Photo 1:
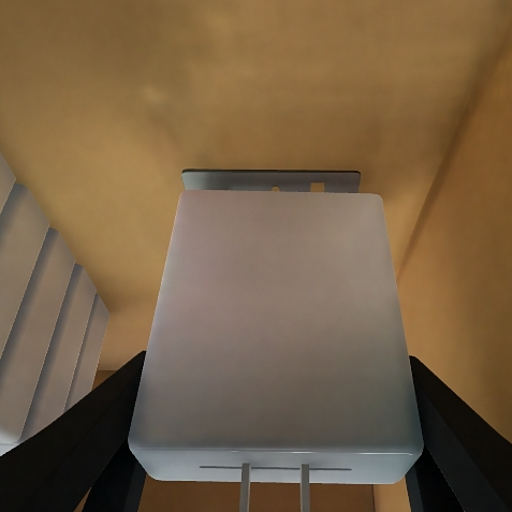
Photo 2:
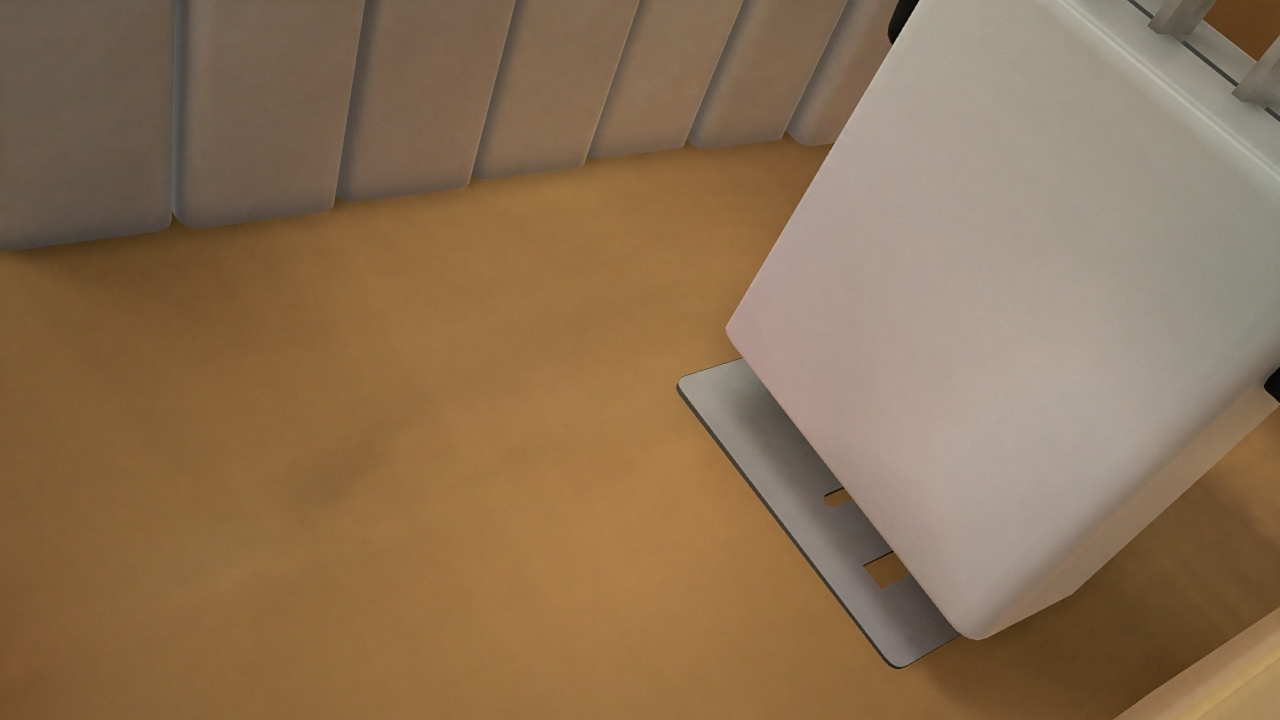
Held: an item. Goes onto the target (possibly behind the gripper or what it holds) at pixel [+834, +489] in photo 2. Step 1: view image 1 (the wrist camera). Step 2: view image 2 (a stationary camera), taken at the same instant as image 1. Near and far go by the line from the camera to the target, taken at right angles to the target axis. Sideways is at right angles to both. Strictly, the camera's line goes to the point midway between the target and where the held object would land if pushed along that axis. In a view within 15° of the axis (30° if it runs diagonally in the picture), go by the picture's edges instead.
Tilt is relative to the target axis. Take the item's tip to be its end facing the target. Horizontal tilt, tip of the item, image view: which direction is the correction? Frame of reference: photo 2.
Right
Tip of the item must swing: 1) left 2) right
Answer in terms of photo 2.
2
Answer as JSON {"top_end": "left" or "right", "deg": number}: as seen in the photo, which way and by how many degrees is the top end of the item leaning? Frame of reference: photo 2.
{"top_end": "right", "deg": 1.9}
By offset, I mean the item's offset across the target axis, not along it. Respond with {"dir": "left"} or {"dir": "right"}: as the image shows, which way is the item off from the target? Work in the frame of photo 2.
{"dir": "right"}
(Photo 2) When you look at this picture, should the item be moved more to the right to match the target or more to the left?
left
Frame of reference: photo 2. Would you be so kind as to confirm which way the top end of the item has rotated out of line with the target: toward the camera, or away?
Away
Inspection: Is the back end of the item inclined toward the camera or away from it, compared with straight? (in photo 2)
The back end is inclined 4.7° away from the camera.
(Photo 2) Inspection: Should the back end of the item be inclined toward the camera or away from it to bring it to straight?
The back end should be inclined 4.7° toward the camera.
